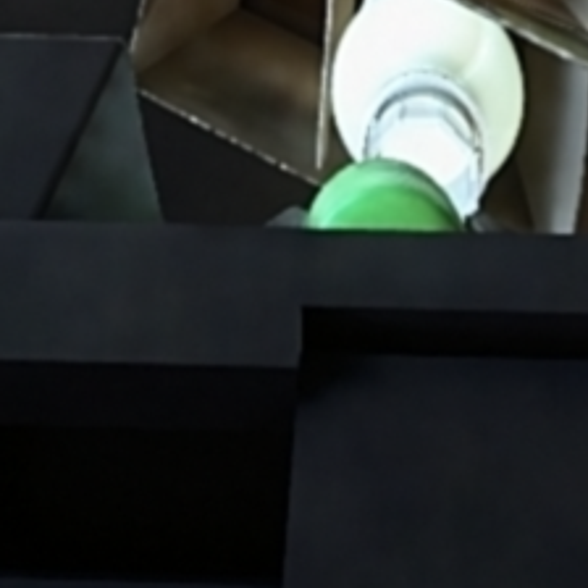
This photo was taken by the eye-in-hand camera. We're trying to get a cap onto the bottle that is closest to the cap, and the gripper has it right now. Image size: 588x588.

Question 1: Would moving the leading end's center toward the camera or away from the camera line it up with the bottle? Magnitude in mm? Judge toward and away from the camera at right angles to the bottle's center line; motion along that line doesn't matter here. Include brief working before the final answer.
Leading end at (383, 253), bottle at (421, 180)
Gap along the axis ≈ 17.4 mm
Pushed straight on, it lands at (390, 211)
Its miss has a component of 36.1 px away from the camera
Scale that way ≈ 6.55 px/mm
Offset = 36.1 / 6.55 = 5.5 mm
So: Toward, 5.5 mm

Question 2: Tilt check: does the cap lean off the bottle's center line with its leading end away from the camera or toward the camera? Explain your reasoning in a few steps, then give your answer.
Leading end at (383, 253)
10 mm back along its center line: (386, 275)
If it were straight, that would be at (379, 283)
The difference has a component of 9.0 px toward the camera
At about 8.17 px/mm, that's 9.0 / 8.17 = 1.1 mm
Its tail end leans asin(1.1 / 10) = 6° that way, so its leading end points away from the camera
So: Away

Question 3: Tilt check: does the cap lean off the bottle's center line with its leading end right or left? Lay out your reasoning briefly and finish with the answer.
Leading end at (383, 253)
10 mm back along its center line: (386, 275)
If it were straight, that would be at (379, 283)
The difference has a component of 6.4 px right
At about 7.06 px/mm, that's 6.4 / 7.06 = 0.9 mm
Its tail end leans asin(0.9 / 10) = 5° that way, so its leading end points left
So: Left

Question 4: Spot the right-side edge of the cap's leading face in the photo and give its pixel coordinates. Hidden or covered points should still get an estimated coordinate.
(466, 267)

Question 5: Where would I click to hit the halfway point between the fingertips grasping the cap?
(377, 235)

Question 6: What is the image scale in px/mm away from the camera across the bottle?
6.5
